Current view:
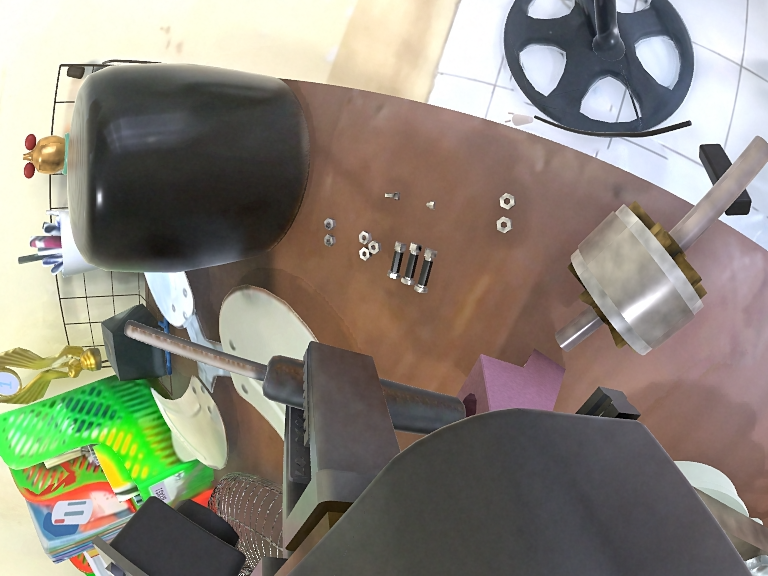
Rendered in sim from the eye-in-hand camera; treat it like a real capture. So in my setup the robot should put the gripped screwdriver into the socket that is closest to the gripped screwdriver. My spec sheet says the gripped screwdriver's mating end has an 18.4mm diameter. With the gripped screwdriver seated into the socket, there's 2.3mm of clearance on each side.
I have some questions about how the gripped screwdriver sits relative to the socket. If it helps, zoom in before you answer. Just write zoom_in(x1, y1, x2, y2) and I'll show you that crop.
zoom_in(360, 330, 490, 460)
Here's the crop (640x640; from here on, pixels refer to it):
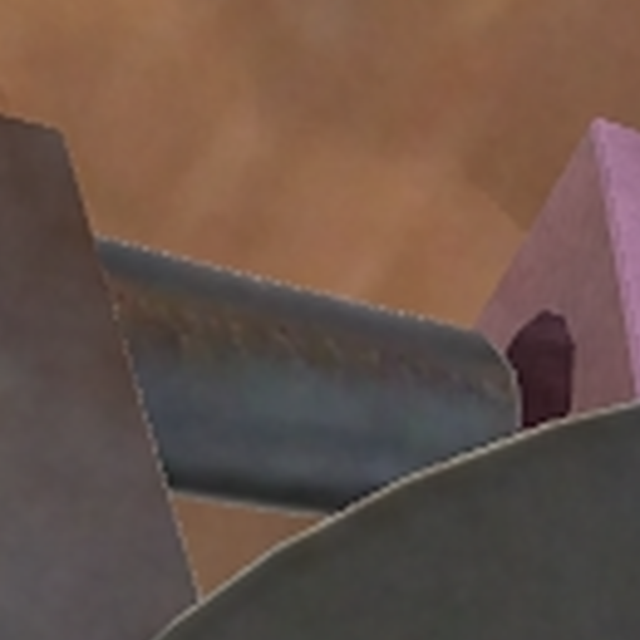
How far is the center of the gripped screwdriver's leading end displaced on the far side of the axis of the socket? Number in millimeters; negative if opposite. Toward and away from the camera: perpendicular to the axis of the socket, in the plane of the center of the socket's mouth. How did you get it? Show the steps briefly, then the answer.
Leading end at x=474, y=434, socket at x=512, y=440
Gap along the axis ≈ 1.9 mm
Pushed straight in, it lands at x=494, y=439
Its miss has a component of 17.0 px farther from the camera
Scale that way ≈ 3.92 px/mm
Offset = 17.0 / 3.92 = 4.3 mm
Final answer: +4.3
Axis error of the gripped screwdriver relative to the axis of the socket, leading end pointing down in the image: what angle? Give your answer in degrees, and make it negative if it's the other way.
-5
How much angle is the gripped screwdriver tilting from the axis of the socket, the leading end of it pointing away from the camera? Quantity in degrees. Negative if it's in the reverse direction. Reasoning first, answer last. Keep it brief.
If it were straight, the gripped screwdriver would be seen about 71° from end-on
It's seen about 55° from end-on
Its back end leans 71 - 55 = 16° closer to the camera, so its leading end points farther from the camera
Final answer: +16
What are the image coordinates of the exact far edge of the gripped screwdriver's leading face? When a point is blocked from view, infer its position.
x=423, y=422
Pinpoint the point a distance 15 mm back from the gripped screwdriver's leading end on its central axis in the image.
x=324, y=407
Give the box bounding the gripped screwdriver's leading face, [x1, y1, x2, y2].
[421, 343, 531, 525]
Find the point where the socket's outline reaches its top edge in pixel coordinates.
x=551, y=308
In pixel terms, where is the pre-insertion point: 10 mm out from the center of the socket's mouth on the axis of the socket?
x=402, y=409
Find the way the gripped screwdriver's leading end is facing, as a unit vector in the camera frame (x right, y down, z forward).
[0.90, 0.31, 0.31]
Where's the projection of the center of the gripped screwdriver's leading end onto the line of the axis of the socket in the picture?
x=491, y=434
